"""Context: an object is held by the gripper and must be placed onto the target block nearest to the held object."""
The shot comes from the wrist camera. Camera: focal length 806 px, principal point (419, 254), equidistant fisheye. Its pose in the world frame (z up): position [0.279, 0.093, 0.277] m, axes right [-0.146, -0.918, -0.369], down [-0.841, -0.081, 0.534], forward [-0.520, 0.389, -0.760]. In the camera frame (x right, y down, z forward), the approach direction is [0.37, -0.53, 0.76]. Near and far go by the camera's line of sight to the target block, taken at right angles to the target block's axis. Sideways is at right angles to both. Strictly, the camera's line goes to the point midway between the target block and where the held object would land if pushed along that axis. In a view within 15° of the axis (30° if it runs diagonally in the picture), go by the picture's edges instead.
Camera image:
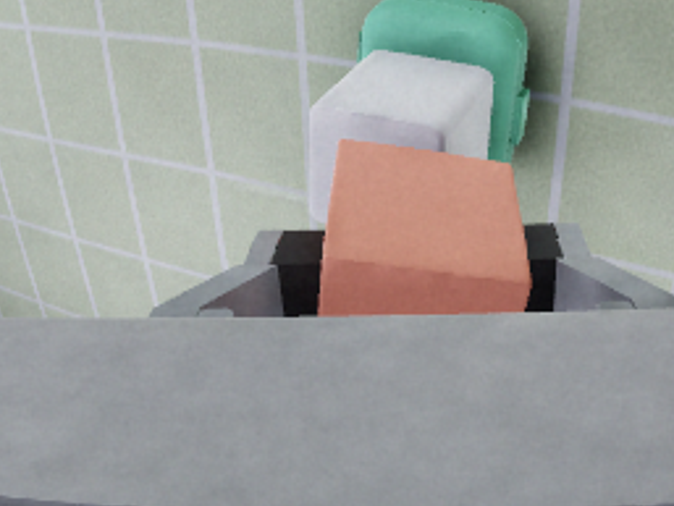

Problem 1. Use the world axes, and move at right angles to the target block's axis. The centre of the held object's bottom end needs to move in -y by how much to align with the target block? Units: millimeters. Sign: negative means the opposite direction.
-14
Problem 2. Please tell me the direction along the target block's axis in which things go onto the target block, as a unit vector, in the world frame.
[0.00, 0.00, -1.00]
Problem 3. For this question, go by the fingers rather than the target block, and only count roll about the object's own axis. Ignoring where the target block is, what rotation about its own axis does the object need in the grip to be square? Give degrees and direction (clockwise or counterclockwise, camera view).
10° counterclockwise
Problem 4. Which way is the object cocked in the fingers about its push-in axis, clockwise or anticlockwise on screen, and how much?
clockwise, 10°
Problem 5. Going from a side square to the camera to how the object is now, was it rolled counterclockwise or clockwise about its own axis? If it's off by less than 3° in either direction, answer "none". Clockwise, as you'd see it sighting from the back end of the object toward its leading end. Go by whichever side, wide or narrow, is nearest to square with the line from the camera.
clockwise
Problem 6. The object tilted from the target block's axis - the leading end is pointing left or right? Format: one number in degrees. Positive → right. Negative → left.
-21
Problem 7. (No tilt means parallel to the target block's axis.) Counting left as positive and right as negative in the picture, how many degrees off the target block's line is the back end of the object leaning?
-21°
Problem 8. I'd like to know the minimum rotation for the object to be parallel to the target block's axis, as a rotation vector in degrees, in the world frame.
[-19, 10, 0]
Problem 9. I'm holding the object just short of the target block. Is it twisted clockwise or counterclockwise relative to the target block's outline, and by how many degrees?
Clockwise, 8 degrees.
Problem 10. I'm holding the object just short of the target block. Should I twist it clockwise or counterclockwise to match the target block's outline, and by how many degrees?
Counterclockwise, 8 degrees.
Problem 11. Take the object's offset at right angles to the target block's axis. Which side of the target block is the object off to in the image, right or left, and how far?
Right, 13 mm
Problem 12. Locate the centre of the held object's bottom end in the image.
(414, 218)
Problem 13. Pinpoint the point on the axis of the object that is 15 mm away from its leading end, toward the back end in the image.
(412, 267)
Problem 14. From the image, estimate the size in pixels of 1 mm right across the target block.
4.5
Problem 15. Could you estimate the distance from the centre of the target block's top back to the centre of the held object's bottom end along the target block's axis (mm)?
11
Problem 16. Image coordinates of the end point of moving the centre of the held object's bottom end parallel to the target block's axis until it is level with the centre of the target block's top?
(432, 194)
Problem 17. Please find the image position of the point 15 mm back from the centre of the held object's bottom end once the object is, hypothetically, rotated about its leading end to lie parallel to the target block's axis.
(385, 257)
